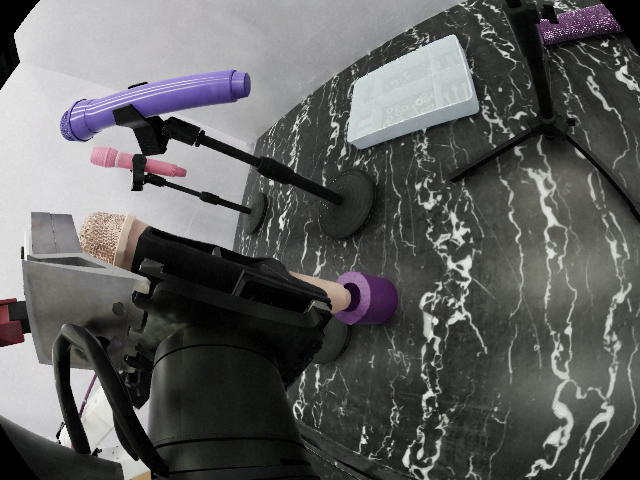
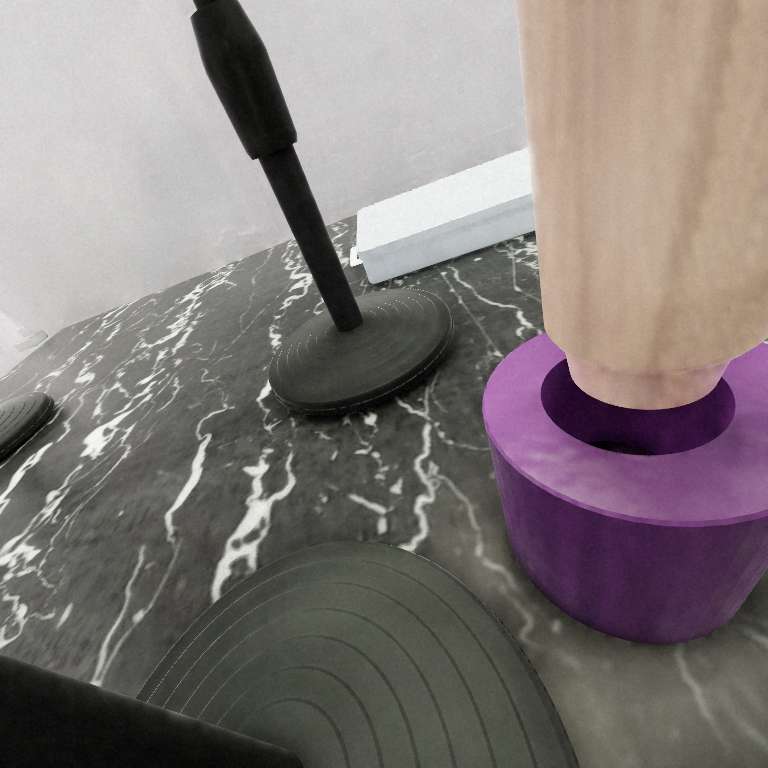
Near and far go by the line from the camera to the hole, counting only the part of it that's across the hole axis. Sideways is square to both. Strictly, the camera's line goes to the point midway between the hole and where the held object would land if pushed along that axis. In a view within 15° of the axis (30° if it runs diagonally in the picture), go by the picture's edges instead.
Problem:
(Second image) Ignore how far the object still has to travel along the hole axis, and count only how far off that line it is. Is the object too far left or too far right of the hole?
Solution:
right
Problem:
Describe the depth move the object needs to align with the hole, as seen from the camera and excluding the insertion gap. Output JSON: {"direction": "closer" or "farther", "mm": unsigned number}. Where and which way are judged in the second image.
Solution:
{"direction": "farther", "mm": 2.3}
